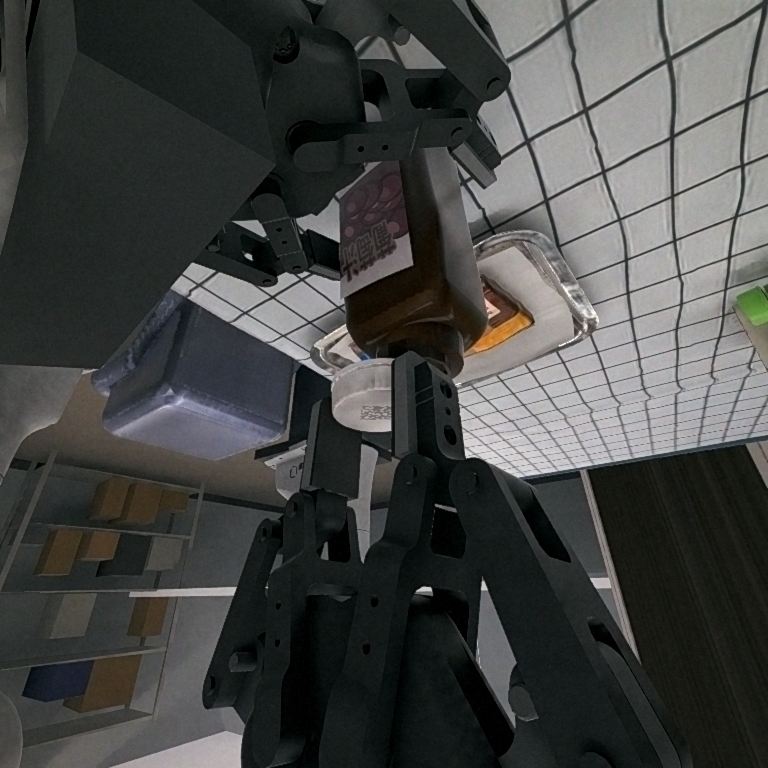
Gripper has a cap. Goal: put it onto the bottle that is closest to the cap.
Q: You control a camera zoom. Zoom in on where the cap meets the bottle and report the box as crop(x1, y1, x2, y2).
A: crop(250, 250, 480, 480)
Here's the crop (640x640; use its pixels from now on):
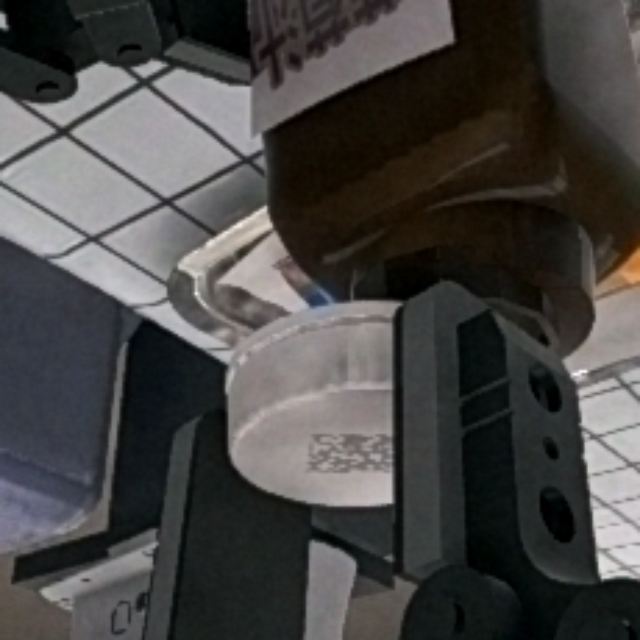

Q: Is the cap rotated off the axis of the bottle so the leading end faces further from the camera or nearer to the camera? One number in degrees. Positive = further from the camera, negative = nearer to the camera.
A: 1

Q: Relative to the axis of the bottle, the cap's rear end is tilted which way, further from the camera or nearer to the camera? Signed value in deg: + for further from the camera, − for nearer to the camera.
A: -1

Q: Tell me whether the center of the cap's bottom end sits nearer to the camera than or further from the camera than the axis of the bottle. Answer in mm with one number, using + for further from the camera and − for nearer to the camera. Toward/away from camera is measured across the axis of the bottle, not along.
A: -12

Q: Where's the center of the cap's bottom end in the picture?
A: [363, 374]

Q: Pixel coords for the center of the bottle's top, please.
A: [453, 352]

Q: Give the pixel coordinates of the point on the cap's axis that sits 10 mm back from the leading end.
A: [366, 437]

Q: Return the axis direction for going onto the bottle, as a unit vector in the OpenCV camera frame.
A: [-0.02, -0.88, 0.48]

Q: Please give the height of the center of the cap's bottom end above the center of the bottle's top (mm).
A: 10 mm

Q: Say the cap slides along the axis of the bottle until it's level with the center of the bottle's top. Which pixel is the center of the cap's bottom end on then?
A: [362, 314]

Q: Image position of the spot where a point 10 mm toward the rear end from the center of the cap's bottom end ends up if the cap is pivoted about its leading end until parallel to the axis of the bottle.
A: [364, 437]
